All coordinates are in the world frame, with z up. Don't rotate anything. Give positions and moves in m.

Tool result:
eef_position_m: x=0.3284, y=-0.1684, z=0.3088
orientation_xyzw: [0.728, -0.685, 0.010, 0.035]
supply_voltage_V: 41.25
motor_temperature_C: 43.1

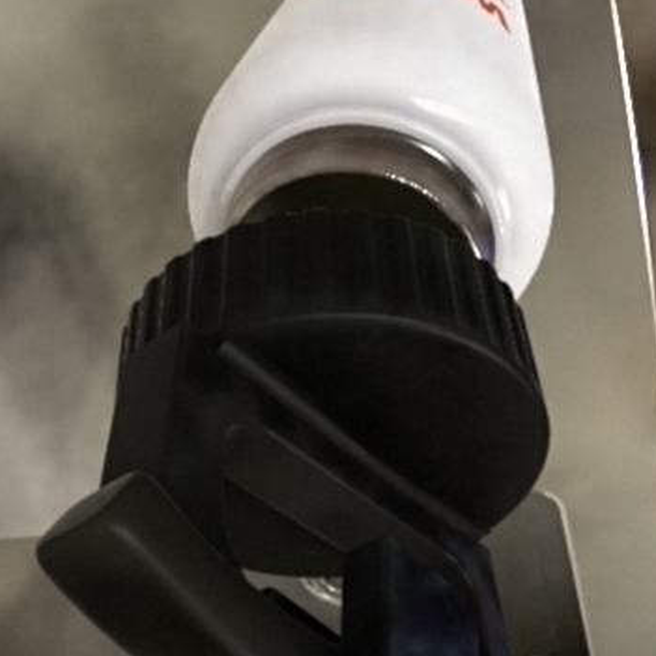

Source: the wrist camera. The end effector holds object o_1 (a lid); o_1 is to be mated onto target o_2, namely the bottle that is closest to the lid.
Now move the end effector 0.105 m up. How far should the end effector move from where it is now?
x=0.0000, y=0.0000, z=0.1050
